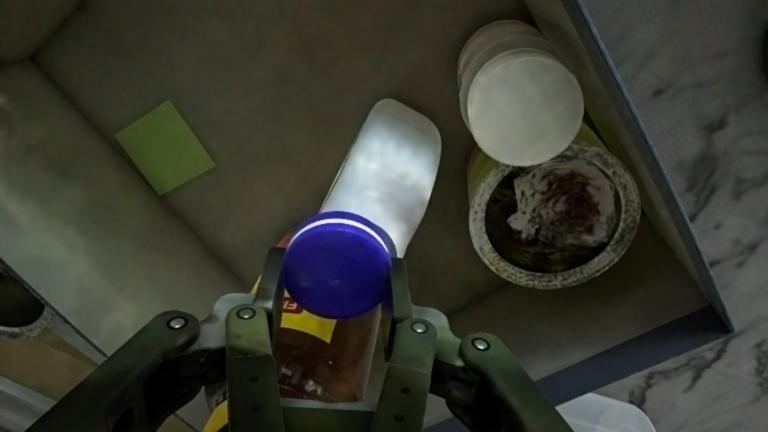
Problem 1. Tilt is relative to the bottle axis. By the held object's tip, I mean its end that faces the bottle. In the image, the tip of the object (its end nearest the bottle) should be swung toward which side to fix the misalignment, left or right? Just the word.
right
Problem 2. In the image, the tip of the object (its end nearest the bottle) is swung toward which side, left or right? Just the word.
left
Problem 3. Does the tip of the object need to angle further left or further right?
Further right
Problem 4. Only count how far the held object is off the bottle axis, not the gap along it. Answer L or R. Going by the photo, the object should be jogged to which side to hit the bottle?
R
